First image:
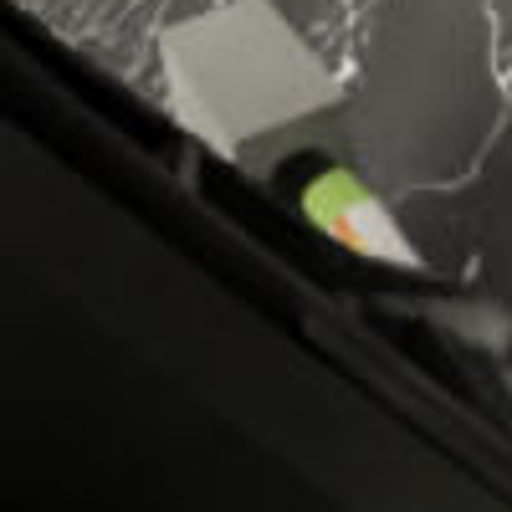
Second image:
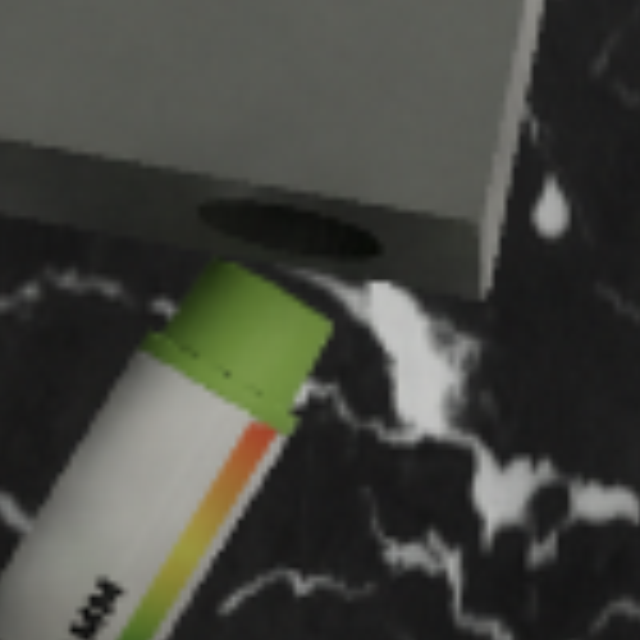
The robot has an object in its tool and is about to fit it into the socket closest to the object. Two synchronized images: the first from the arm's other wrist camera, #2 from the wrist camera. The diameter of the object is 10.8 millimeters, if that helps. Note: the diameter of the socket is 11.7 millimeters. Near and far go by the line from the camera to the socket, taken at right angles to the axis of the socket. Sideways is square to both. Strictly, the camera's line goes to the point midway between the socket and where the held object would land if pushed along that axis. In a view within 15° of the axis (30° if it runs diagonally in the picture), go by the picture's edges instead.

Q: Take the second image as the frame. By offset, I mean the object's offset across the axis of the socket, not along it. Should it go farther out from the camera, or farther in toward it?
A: Farther in toward the camera, 2.8 mm.
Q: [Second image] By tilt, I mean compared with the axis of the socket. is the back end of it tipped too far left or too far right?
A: left
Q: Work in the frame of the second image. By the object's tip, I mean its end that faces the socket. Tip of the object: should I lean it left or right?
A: Left.
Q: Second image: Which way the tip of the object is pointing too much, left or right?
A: It points too much to the right.
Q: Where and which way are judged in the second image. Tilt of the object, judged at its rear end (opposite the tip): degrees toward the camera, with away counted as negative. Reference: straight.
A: -8°
